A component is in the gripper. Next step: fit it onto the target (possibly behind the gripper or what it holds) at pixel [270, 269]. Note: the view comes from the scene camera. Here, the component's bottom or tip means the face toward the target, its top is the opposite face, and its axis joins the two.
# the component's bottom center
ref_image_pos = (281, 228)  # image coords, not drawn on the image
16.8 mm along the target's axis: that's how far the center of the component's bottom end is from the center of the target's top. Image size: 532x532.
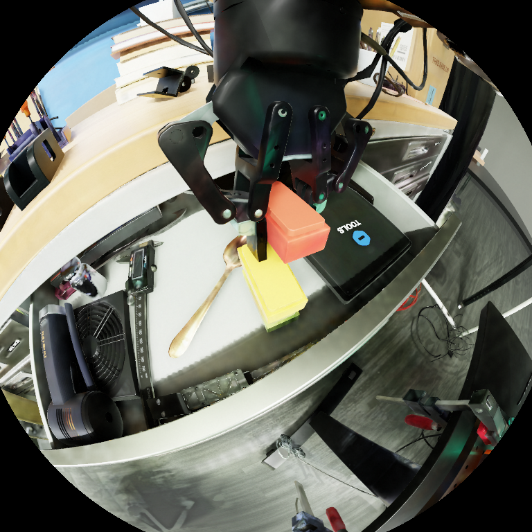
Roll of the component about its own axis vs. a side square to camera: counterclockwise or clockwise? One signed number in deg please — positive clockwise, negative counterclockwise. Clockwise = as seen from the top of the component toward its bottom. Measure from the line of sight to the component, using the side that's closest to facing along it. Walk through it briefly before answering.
Across its bottom, its midline runs from (261, 234) to (298, 222)
Square to the camera, that would run from (259, 225) to (302, 230)
So it's rolled about 34° counterclockwise
=> -34
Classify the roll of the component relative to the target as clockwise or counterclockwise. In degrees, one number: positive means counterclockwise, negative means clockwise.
+4
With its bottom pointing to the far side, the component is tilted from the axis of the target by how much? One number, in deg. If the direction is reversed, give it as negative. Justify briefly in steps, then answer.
If it were straight, the component would be seen about 41° from end-on
It's seen about 51° from end-on
Its top leans 51 - 41 = 10° to the far side, so its bottom points to the near side
=> -10
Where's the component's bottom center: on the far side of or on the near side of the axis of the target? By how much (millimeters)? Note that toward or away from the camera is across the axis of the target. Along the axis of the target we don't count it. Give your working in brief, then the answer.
Bottom at (281, 228), target at (270, 269)
Gap along the axis ≈ 16.8 mm
Pushed straight on, it lands at (279, 241)
Its miss has a component of 28.6 px to the far side
Scale that way ≈ 1.09 px/mm
Offset = 28.6 / 1.09 = 26.2 mm
=> far side, 26.2 mm
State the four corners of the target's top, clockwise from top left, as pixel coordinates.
(239, 245), (271, 234), (305, 296), (269, 312)
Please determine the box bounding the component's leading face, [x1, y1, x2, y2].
[244, 202, 324, 264]
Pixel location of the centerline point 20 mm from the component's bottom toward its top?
(283, 205)
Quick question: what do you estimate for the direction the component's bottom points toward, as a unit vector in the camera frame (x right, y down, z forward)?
[-0.04, 0.65, 0.76]
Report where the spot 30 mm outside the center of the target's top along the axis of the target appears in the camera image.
(271, 246)
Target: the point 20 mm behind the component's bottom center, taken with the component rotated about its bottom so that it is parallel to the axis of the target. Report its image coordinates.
(282, 208)
